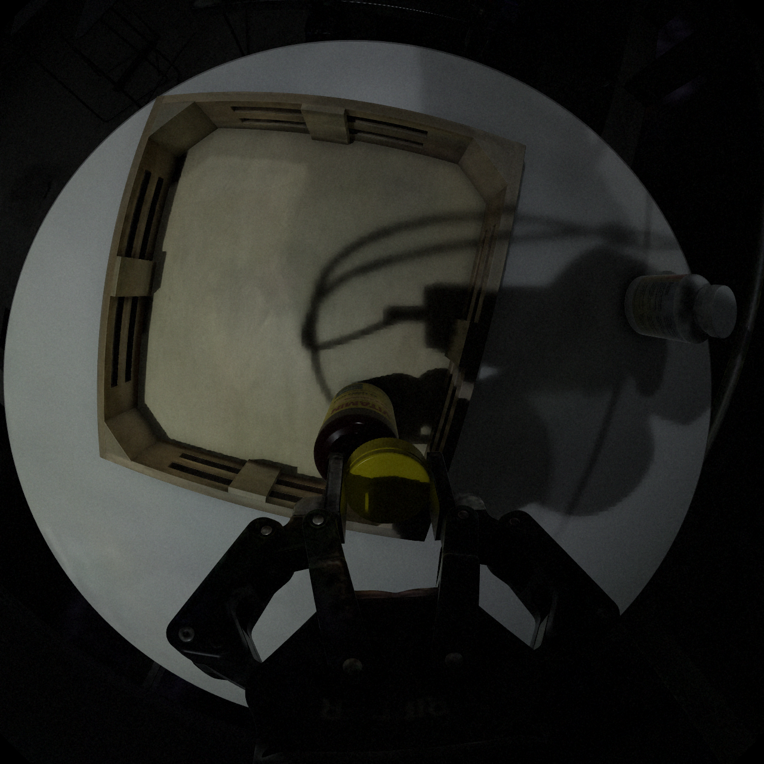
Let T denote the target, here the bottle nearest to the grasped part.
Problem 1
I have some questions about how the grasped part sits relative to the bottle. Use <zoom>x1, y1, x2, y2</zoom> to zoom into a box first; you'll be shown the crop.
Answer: <zoom>290, 340, 480, 530</zoom>
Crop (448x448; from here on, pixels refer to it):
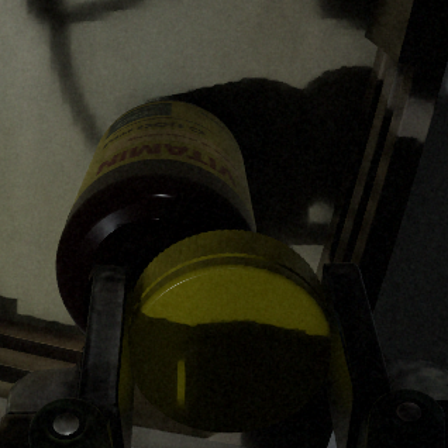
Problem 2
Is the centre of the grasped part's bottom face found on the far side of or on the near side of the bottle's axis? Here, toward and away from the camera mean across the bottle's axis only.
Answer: near side
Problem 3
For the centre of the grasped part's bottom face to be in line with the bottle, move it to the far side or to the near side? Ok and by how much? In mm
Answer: 7 mm to the far side
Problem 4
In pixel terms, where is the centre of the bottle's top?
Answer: [154, 312]
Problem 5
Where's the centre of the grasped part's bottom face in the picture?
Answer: [227, 316]
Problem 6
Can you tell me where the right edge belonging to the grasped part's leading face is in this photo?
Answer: [325, 316]
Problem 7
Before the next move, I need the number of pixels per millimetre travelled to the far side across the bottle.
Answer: 4.0
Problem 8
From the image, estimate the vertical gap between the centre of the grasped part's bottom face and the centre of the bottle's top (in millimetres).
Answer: 15
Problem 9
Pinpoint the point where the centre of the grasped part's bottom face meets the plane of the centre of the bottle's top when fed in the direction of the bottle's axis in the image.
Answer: [225, 286]
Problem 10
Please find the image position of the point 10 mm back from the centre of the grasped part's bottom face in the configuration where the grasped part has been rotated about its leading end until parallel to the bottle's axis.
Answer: [229, 340]
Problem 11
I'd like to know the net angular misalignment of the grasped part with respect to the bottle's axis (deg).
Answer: 4.8
